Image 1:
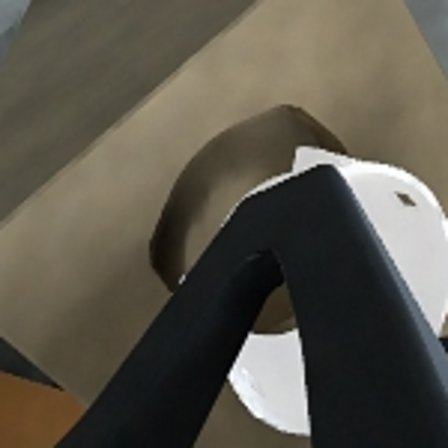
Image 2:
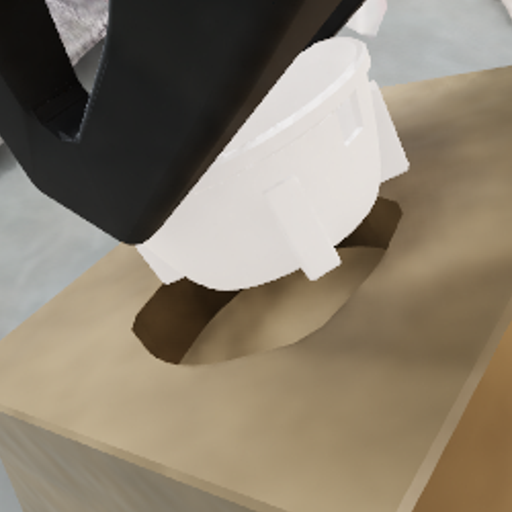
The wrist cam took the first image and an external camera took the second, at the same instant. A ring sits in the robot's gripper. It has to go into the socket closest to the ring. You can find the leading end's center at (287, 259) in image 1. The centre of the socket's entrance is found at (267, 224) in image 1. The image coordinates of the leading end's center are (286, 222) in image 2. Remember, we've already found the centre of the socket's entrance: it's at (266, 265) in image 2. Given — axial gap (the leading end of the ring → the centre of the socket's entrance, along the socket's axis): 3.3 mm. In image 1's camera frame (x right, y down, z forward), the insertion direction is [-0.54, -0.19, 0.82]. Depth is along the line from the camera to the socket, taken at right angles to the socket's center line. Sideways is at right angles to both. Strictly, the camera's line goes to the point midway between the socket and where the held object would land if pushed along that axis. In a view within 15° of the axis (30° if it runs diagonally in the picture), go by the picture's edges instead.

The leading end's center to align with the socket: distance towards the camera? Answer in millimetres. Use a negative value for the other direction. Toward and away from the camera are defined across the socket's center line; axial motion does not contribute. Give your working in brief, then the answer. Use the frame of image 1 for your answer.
Image 1: leading end at (287, 259), socket at (267, 224)
Image 2: leading end at (286, 222), socket at (266, 265)
Let g be the gap along the axis, d the offset away from image 1's camera, and s the offset downward in image 1
s ≈ 2.6 mm
In image 1 it looks 5.7 mm out along the axis: 0.58 g + 0.81 d - 0.01 s = 5.7
In image 2 it looks 3.8 mm out along the axis: 0.9 g + 0.33 d - 0.3 s = 3.8
Solving: g = 3.4 mm, d = 4.6 mm
Answer: +4.6
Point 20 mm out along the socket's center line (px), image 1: (336, 272)
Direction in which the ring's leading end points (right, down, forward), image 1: [-0.55, -0.15, 0.82]
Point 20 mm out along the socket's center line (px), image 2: (196, 134)
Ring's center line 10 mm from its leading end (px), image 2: (251, 159)
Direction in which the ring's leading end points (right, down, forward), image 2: [0.42, 0.83, 0.37]
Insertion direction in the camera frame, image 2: [0.38, 0.85, 0.37]
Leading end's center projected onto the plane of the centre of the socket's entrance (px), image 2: (296, 242)
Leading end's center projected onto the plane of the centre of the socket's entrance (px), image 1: (276, 251)
